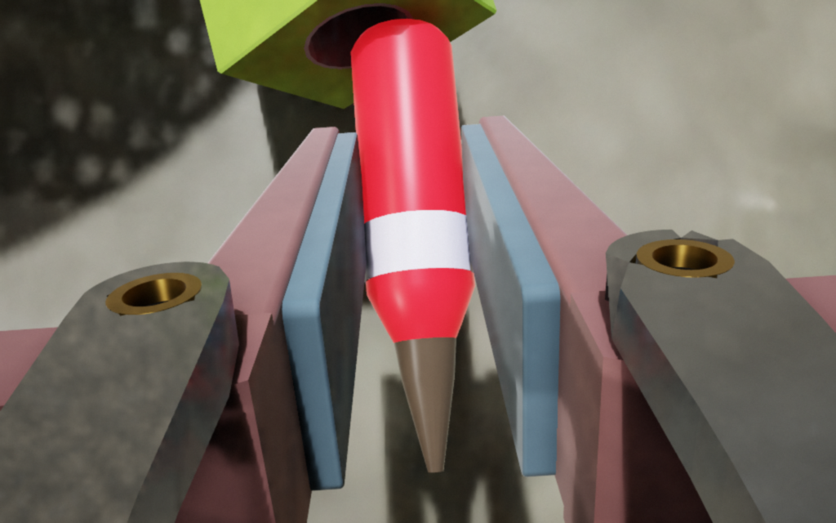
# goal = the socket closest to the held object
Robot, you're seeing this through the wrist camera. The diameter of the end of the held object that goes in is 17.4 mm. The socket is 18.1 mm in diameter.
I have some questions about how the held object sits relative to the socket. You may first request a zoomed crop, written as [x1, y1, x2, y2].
[200, 0, 690, 490]
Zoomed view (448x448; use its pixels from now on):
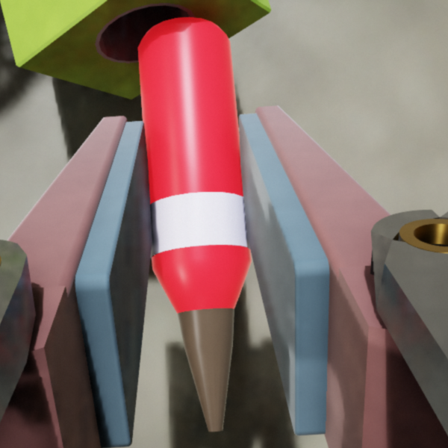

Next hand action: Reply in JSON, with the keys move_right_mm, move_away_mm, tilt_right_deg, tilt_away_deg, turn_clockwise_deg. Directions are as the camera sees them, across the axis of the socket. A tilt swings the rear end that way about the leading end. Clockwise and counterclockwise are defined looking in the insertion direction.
{"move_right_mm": -6.6, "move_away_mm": -0.7, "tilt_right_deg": 12, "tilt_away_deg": 1, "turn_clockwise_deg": 0}

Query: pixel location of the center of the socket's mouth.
(146, 35)

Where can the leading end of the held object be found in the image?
(183, 38)

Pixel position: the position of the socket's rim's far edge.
(154, 57)

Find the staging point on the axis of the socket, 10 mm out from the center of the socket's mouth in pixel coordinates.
(160, 82)

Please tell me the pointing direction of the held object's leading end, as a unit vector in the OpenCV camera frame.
[-0.08, -0.98, 0.20]

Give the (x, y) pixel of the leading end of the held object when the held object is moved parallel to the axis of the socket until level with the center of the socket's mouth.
(179, 26)

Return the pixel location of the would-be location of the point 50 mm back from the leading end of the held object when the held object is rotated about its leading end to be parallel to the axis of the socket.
(261, 289)
